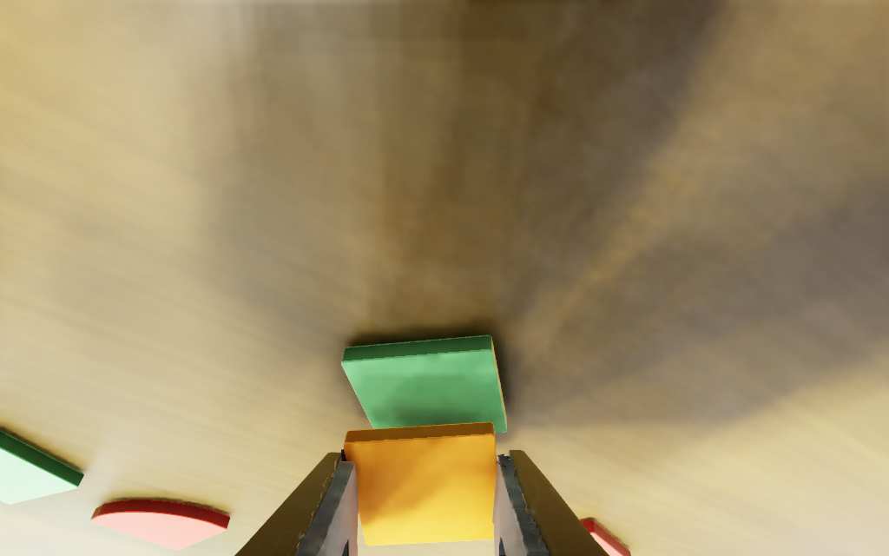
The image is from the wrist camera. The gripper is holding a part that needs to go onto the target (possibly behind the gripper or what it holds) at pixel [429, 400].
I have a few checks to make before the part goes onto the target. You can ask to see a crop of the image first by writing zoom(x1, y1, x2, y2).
zoom(210, 226, 540, 556)
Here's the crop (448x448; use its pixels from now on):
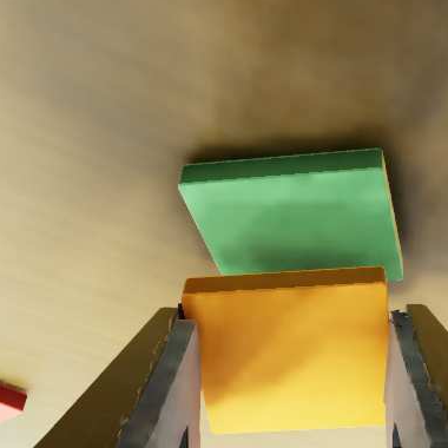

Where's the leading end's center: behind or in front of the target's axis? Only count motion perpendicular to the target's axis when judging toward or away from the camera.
behind

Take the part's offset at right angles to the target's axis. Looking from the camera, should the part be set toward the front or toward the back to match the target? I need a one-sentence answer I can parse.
It should be set toward the front.

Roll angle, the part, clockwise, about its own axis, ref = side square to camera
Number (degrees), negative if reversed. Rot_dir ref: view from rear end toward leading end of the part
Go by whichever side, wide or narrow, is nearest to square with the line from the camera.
-8

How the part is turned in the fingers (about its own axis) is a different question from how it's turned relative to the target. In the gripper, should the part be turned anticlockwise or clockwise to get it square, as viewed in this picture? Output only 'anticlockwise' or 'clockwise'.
clockwise

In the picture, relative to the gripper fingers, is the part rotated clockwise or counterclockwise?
It's rotated counterclockwise.

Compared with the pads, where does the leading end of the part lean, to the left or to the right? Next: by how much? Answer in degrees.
right, 1°

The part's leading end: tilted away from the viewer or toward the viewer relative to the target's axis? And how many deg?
away, 18°

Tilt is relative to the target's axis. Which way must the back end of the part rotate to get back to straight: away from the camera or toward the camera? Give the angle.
Away from the camera, 18°

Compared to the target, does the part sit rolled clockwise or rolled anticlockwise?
clockwise

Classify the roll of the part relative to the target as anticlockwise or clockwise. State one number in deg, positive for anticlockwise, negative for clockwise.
-5
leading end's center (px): [294, 344]
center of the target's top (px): [297, 236]
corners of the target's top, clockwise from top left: [175, 185], [383, 168], [404, 281], [228, 291]
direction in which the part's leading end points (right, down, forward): [0.01, -0.45, 0.89]
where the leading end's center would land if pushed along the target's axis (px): [298, 281]
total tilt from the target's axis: 18°
